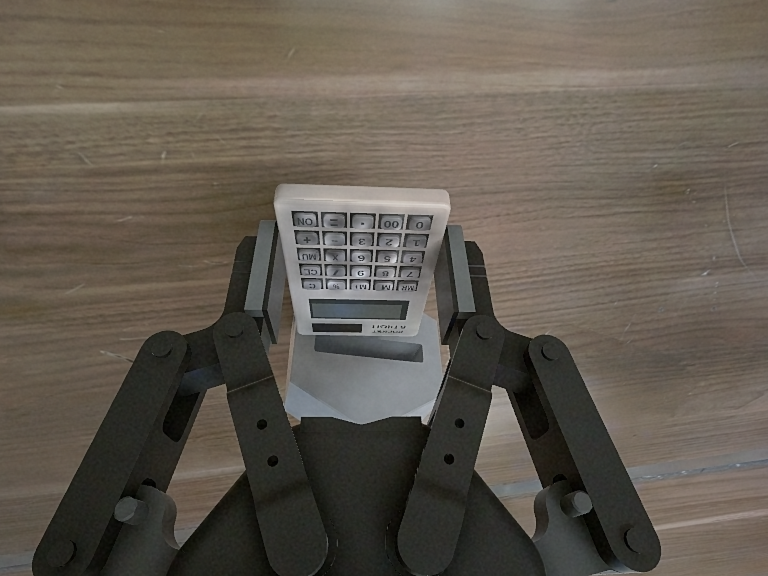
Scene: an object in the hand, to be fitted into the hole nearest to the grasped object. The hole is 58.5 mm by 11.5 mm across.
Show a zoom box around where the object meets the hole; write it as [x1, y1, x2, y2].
[160, 80, 490, 410]
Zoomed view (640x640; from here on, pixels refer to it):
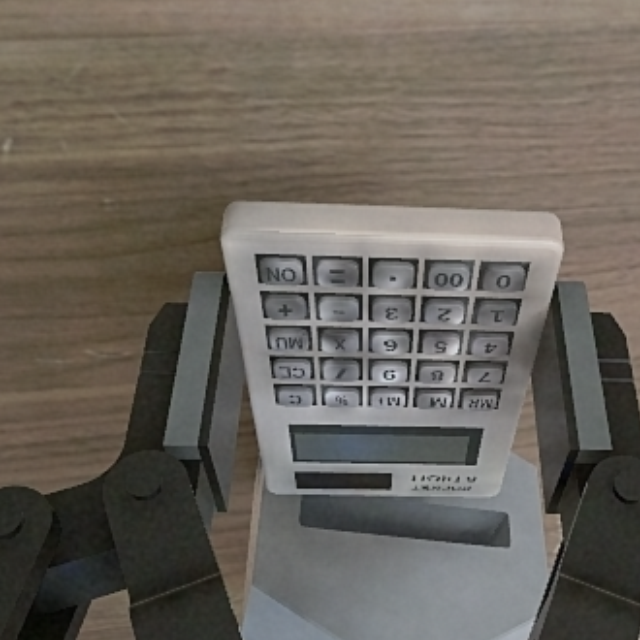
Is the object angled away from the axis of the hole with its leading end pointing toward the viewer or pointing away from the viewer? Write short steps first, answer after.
Leading end at (384, 482)
50 mm back along its center line: (388, 358)
If it were straight, that would be at (437, 352)
The difference has a component of 21.5 px toward the viewer
At about 3.84 px/mm, that's 21.5 / 3.84 = 5.6 mm
Its rear end leans asin(5.6 / 50) = 6° that way, so its leading end points away from the viewer
So: Away
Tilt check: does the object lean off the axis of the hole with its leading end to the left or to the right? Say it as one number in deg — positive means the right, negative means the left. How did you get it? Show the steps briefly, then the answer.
Leading end at (384, 482)
50 mm back along its center line: (388, 358)
If it were straight, that would be at (437, 352)
The difference has a component of 41.1 px to the left
At about 5.13 px/mm, that's 41.1 / 5.13 = 8.0 mm
Its rear end leans asin(8.0 / 50) = 9° that way, so its leading end points to the right
So: 9
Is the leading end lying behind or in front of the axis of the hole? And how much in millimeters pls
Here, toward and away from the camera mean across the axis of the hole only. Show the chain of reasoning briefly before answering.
Leading end at (384, 482), hole at (407, 519)
Gap along the axis ≈ 27.0 mm
Pushed straight in, it lands at (362, 535)
Its miss has a component of 32.7 px toward the viewer
Scale that way ≈ 3.24 px/mm
Offset = 32.7 / 3.24 = 10.1 mm
So: In front, 10.1 mm
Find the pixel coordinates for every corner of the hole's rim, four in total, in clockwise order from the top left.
(301, 488), (508, 512), (511, 549), (298, 526)
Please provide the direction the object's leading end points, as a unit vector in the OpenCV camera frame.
[-0.07, 0.56, 0.83]
